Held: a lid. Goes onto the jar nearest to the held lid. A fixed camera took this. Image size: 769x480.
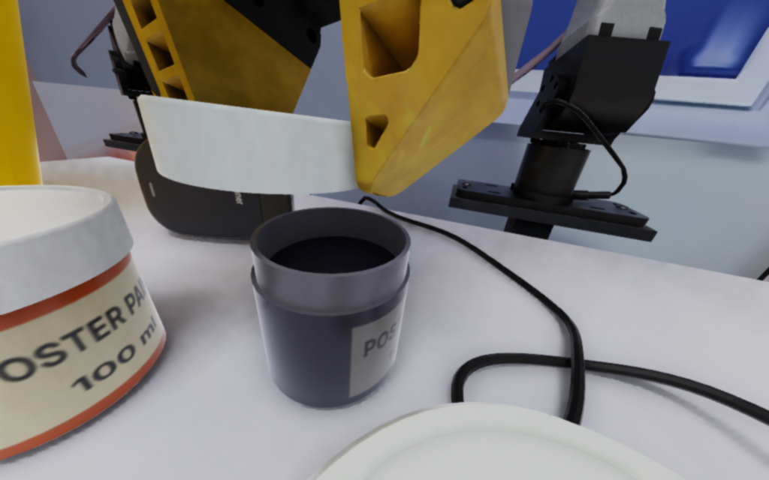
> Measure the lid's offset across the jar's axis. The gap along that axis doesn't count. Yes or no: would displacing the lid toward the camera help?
Yes

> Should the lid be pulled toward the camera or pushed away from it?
pulled

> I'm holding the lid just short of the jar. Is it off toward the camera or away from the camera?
It's off away from the camera.

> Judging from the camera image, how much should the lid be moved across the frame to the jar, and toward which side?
14.6 mm toward the right

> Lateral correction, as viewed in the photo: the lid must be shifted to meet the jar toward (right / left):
Right
